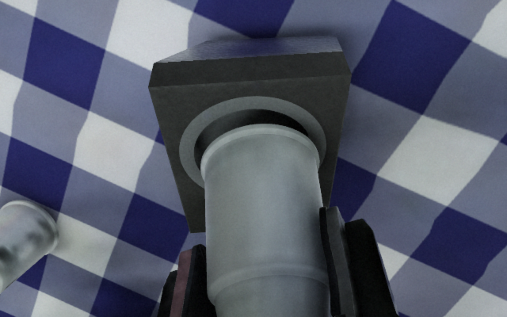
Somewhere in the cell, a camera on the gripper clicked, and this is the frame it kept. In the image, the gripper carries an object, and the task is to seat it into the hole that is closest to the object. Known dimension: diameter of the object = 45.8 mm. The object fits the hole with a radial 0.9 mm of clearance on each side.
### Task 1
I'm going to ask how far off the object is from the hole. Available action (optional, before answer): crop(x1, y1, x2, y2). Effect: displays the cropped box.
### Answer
crop(110, 17, 410, 317)
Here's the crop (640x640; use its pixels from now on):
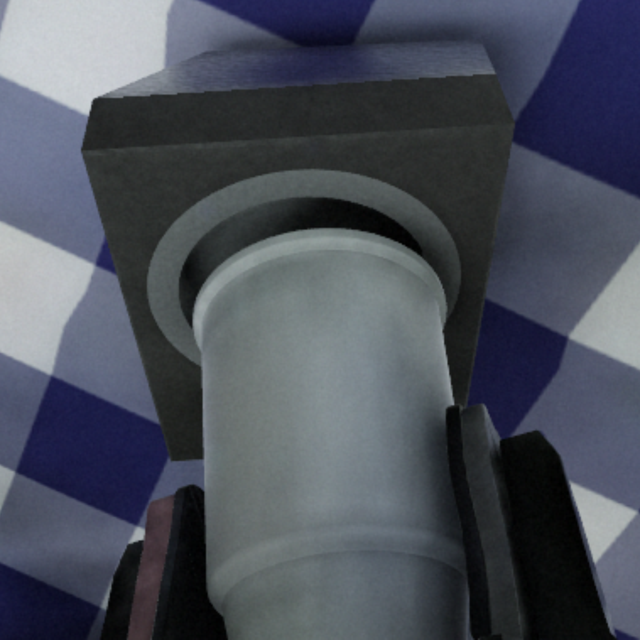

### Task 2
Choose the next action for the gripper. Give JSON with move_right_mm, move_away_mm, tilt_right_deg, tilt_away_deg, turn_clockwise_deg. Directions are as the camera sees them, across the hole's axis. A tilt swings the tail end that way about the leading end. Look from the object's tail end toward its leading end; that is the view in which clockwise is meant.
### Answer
{"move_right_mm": -2.4, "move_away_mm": 0.9, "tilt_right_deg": 0, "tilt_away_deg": -3, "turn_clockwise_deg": 0}
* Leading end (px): (319, 317)
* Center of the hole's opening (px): (305, 294)
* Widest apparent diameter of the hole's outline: 251 px
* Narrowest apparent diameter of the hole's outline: 176 px
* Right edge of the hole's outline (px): (430, 285)
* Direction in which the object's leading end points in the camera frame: [-0.06, -0.76, 0.65]
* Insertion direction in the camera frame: [-0.05, -0.72, 0.69]
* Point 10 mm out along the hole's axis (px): (307, 334)

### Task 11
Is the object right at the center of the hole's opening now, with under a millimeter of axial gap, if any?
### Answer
No
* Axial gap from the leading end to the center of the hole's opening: 6.7 mm
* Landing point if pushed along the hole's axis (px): (317, 290)
